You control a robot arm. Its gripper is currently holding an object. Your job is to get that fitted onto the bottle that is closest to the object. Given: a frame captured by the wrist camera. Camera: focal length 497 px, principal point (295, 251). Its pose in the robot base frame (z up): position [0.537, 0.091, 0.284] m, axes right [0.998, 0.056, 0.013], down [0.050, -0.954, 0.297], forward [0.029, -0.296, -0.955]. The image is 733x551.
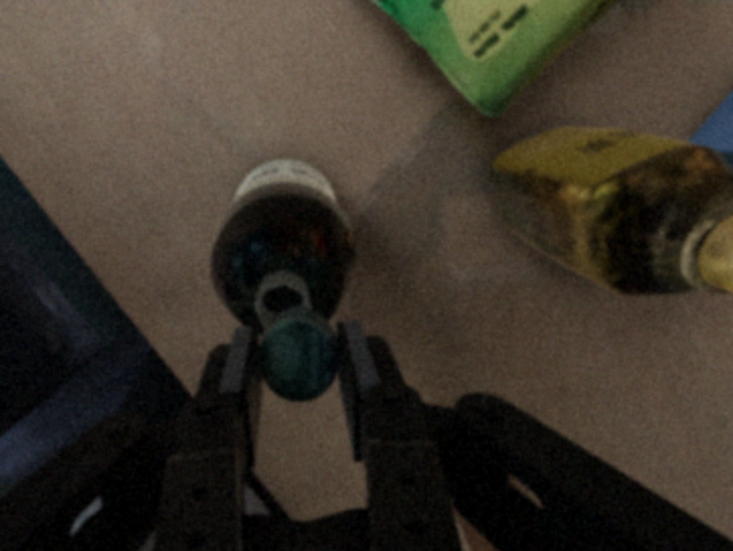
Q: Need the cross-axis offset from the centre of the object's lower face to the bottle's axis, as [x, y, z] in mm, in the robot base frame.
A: [-5.4, 2.9, 0.0]
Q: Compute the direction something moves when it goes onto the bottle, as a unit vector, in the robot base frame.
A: [0.00, 0.00, -1.00]
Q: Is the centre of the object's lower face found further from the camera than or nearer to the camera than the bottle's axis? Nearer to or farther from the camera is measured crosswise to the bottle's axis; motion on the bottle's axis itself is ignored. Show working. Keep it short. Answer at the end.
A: Leading end at (298, 345), bottle at (282, 307)
Gap along the axis ≈ 21.7 mm
Pushed straight on, it lands at (297, 316)
Its miss has a component of 8.5 px further from the camera
Scale that way ≈ 2.62 px/mm
Offset = 8.5 / 2.62 = 3.2 mm
=> Further
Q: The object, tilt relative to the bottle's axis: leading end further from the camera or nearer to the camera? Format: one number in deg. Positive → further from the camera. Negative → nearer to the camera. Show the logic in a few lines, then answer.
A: If it were straight, the object would be seen about 28° from end-on
It's seen about 17° from end-on
Its tail end leans 28 - 17 = 11° nearer to the camera, so its leading end points further from the camera
=> 11
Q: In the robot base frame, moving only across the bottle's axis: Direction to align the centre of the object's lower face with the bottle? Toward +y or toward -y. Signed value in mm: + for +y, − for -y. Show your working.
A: Move to the right ≈ -5.2 mm, along [1.00, 0.06, 0.00]
Move further from the camera ≈ -3.2 mm, along [0.06, -1.00, 0.00]
y: -5.2 × 0.06 + -3.2 × -1.0 = 2.9 mm
=> 2.9
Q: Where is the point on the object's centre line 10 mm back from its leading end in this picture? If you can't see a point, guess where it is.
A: (298, 355)
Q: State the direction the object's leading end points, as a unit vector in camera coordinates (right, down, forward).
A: [0.01, -0.10, 0.99]
